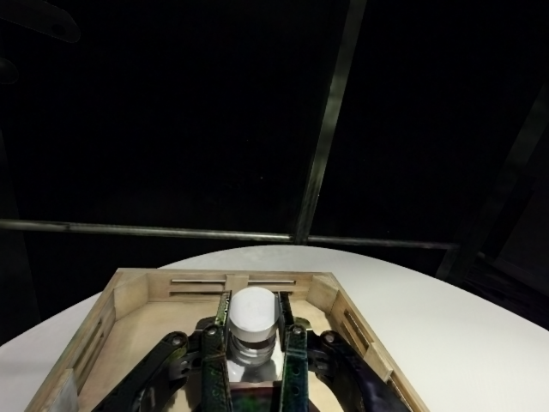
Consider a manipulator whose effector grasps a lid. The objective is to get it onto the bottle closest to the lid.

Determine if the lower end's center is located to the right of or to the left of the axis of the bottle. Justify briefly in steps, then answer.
Lower end at (254, 317), bottle at (254, 330)
Gap along the axis ≈ 13.3 mm
Pushed straight on, it lands at (251, 329)
Its miss has a component of 3.7 px left
Scale that way ≈ 1.26 px/mm
Offset = 3.7 / 1.26 = 2.9 mm
Final answer: left
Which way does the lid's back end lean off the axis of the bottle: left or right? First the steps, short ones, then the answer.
Lower end at (254, 317)
10 mm back along its center line: (254, 308)
If it were straight, that would be at (256, 307)
The difference has a component of 1.3 px left
At about 1.33 px/mm, that's 1.3 / 1.33 = 1.0 mm
Its back end leans asin(1.0 / 10) = 6° that way, so its lower end points right
Final answer: left
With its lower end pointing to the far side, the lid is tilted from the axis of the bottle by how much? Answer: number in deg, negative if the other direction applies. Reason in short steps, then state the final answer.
If it were straight, the lid would be seen about 44° from end-on
It's seen about 37° from end-on
Its back end leans 44 - 37 = 7° to the near side, so its lower end points to the far side
Final answer: 7
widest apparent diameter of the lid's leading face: 52 px
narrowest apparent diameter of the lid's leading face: 46 px
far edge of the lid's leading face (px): (258, 296)
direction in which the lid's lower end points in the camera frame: [-0.08, 0.89, 0.44]
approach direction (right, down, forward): [-0.19, 0.92, 0.33]
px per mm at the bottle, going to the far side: 1.1
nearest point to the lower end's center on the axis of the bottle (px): (257, 317)
